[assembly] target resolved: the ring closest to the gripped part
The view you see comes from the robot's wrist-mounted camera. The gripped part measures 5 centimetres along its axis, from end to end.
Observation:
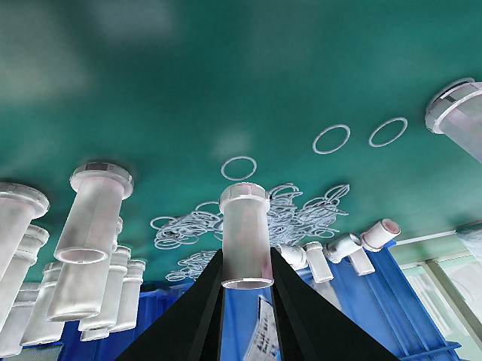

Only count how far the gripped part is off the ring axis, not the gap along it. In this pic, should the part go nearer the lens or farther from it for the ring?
Nearer
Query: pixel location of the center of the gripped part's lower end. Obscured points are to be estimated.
[244, 194]
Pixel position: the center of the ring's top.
[239, 169]
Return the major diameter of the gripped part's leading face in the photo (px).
43
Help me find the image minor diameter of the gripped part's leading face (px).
23
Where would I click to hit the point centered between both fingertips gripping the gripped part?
[246, 256]
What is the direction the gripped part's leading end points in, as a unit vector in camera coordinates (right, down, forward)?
[-0.02, -0.80, 0.60]
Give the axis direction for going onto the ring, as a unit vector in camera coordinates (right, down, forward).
[-0.18, -0.78, 0.60]
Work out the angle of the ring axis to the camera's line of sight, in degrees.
49.7
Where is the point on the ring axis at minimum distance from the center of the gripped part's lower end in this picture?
[244, 192]
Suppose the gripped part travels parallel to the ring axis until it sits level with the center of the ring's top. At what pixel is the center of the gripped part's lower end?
[238, 171]
